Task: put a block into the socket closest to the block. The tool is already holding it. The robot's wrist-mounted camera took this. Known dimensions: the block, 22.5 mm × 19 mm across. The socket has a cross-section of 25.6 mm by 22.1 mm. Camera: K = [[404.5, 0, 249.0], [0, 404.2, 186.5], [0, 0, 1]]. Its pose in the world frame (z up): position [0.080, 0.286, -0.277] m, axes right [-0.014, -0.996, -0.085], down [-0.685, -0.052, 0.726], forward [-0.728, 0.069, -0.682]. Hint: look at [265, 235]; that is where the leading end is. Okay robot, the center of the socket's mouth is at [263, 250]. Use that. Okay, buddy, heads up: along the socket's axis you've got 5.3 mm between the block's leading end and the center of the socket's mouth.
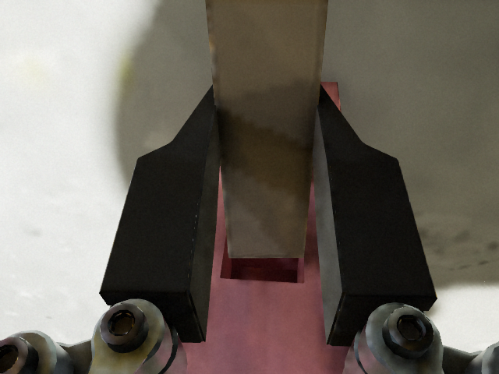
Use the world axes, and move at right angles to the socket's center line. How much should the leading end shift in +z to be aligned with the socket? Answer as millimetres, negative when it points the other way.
2
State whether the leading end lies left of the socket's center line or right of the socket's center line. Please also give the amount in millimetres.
Right, 1 mm
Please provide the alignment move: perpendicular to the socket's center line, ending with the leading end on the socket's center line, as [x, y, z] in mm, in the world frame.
[0.0, 0.4, 2.2]
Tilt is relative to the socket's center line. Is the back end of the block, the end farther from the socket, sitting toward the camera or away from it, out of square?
Away from it
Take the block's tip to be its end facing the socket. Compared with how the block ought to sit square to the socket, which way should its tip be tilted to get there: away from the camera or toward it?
Away from the camera
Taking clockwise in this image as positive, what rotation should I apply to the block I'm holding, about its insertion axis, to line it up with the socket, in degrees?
+4°
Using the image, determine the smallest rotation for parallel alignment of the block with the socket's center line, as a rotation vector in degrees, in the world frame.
[0, -7, -1]
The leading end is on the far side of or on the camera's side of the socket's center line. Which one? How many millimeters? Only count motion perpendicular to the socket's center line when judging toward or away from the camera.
Far side, 2 mm
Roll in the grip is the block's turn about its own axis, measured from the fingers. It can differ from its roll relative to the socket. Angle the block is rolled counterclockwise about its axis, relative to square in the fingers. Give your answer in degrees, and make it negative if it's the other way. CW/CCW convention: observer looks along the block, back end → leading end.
1
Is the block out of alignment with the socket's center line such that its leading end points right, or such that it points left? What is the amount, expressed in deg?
Right, 1°
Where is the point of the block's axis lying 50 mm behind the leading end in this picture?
[265, 89]
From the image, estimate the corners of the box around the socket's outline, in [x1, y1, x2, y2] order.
[219, 221, 304, 283]
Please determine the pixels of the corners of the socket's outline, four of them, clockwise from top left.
[228, 221], [303, 225], [304, 283], [219, 278]
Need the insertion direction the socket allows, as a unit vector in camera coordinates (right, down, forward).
[0.01, 0.69, 0.73]
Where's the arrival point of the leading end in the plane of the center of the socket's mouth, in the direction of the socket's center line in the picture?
[265, 244]
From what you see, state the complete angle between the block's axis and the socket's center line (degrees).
7°
